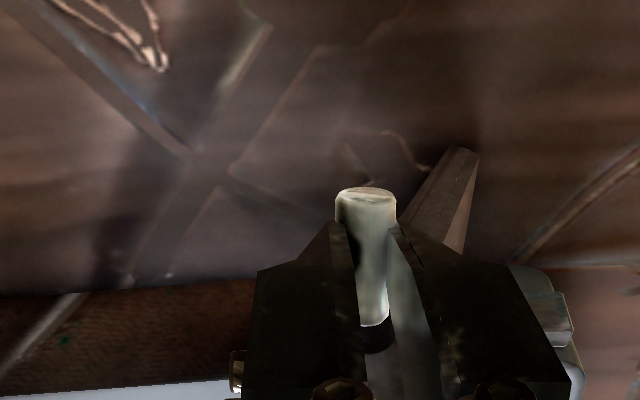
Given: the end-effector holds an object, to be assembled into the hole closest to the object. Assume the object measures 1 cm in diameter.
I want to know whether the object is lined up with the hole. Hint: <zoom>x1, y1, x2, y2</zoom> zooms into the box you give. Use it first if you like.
<zoom>270, 130, 510, 370</zoom>
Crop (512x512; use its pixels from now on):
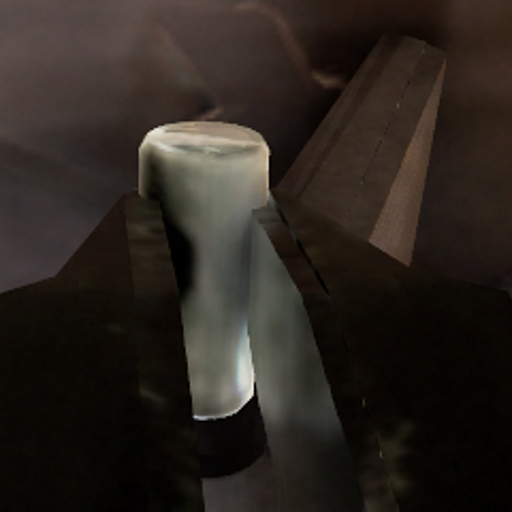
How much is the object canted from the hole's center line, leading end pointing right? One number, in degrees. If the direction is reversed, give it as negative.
1
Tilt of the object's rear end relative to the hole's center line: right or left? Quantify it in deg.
Left, 1°
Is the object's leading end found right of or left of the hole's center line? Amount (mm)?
Left, 0.6 mm
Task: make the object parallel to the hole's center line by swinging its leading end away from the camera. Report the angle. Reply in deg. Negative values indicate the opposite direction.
27
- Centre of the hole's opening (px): [205, 419]
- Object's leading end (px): [198, 398]
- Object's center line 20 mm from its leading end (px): [203, 166]
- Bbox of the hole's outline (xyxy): [136, 364, 274, 478]
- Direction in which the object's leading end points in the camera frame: [0.00, 0.95, 0.30]
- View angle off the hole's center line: 36°
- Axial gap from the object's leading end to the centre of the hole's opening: 2.9 mm
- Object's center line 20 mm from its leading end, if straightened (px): [205, 235]
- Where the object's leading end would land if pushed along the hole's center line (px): [198, 419]
